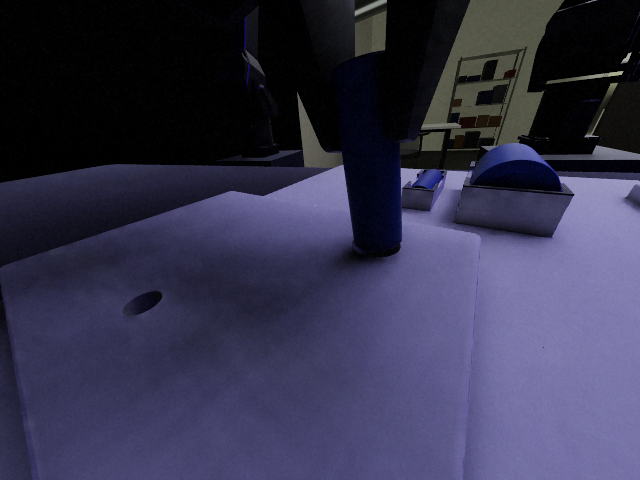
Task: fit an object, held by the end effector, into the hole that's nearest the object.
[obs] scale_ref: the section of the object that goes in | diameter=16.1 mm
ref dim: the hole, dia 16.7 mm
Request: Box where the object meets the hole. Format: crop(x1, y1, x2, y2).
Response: crop(270, 0, 620, 350)
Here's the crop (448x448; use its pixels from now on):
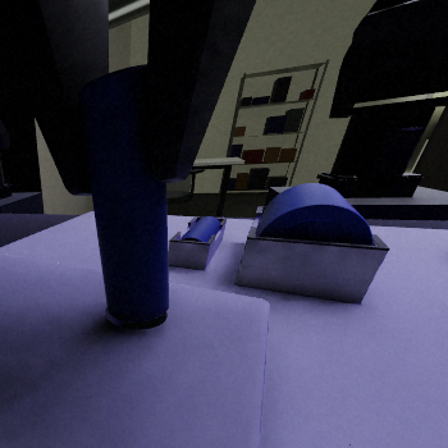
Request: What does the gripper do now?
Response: Swing the object's tail end 8° to the right, pivoting on its bottom. Shift the object 1 mm to the left and 2 mm away from the viewer. Then guide it straight in.
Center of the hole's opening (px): (135, 312)
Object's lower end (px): (137, 307)
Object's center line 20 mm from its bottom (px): (131, 234)
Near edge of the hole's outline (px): (133, 328)
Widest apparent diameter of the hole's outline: 62 px
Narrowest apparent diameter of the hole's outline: 30 px
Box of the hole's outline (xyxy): [105, 298, 166, 328]
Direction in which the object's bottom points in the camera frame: [0.19, 0.88, 0.44]
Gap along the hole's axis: 3 mm
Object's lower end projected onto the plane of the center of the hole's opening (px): (136, 316)
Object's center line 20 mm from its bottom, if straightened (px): (142, 233)
